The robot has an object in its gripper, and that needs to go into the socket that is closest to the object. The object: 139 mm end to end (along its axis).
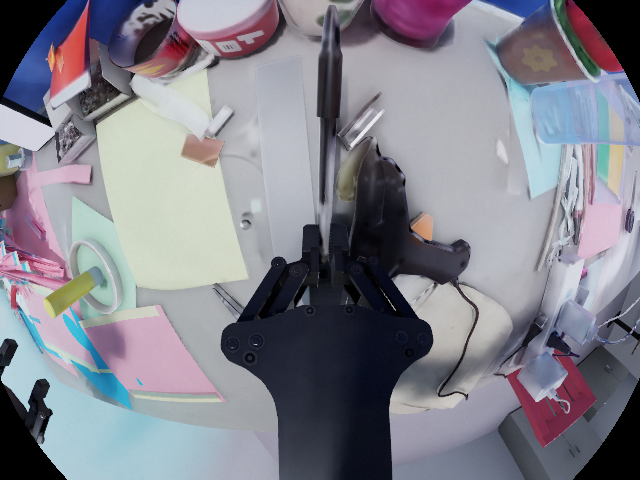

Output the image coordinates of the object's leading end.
(322, 261)
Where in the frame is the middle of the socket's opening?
(322, 273)
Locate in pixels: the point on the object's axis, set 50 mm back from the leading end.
(325, 188)
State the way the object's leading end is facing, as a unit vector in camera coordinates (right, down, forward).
[-0.02, 0.79, 0.61]
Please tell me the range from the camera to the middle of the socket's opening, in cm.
15.4 cm
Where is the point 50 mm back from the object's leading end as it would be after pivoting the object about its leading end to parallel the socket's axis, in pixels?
(324, 189)
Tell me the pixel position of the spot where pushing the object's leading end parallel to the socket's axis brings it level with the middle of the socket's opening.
(322, 270)
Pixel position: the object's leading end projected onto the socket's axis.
(323, 264)
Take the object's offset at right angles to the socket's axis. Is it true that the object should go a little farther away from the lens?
No
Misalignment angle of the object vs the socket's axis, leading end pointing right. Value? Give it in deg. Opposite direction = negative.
0
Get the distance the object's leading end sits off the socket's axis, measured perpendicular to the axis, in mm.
3 mm
